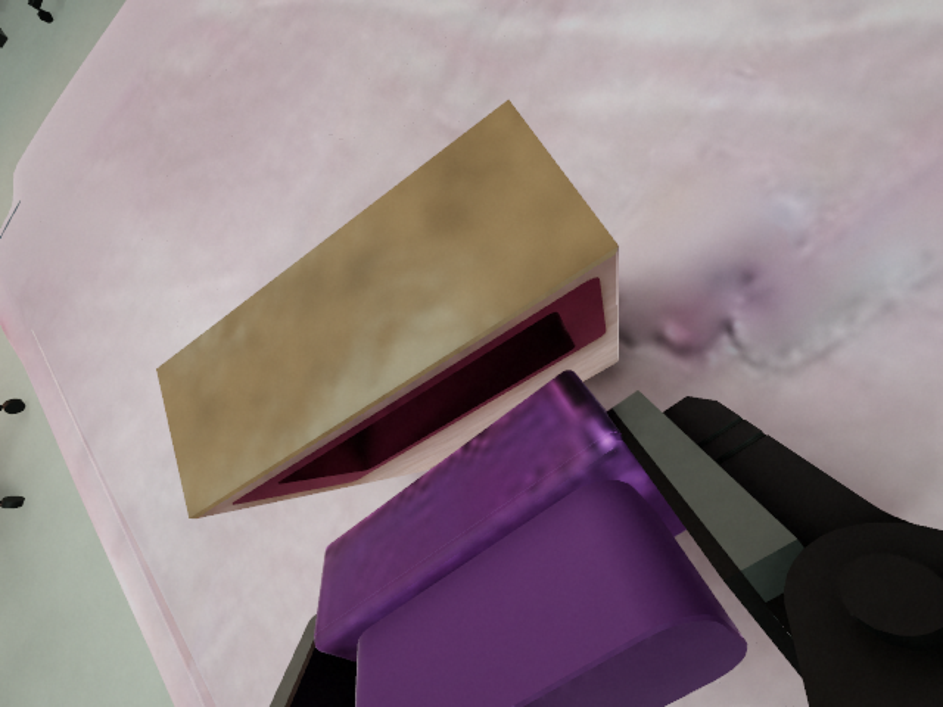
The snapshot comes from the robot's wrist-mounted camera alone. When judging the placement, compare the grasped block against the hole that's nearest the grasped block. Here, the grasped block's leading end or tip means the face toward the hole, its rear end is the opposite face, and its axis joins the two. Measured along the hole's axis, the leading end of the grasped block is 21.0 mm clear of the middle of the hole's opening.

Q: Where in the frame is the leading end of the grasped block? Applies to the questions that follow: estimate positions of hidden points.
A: [484, 499]
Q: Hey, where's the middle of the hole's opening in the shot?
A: [439, 409]
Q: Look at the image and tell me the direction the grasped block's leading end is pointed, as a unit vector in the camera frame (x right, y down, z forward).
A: [-0.19, -0.50, 0.84]
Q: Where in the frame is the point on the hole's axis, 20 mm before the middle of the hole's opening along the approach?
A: [480, 495]
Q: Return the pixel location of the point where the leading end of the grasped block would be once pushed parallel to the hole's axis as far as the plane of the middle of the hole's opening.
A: [442, 412]
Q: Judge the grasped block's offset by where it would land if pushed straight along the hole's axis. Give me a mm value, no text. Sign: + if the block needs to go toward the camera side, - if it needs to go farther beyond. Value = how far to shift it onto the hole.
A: 3.5
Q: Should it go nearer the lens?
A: Yes
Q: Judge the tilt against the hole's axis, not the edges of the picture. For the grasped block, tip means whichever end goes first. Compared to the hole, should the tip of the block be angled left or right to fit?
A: Left.
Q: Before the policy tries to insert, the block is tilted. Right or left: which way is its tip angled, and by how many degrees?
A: Right, 8.7 degrees
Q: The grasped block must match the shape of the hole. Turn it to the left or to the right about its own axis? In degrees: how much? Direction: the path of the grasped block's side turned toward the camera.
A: Right, 3.5°
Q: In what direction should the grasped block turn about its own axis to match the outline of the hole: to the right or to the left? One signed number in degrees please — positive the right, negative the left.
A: 3.5
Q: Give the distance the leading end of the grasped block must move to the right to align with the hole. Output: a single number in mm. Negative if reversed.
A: -0.4
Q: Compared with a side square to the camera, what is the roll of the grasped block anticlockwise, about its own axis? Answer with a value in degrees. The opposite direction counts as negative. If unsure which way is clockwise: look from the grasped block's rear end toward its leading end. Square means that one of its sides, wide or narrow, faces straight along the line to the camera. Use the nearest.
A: 27.5
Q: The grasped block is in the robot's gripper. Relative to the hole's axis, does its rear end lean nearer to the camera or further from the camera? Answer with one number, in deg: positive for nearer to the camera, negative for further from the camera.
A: 38.0
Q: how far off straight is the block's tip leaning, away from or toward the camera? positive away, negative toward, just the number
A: +38.0°
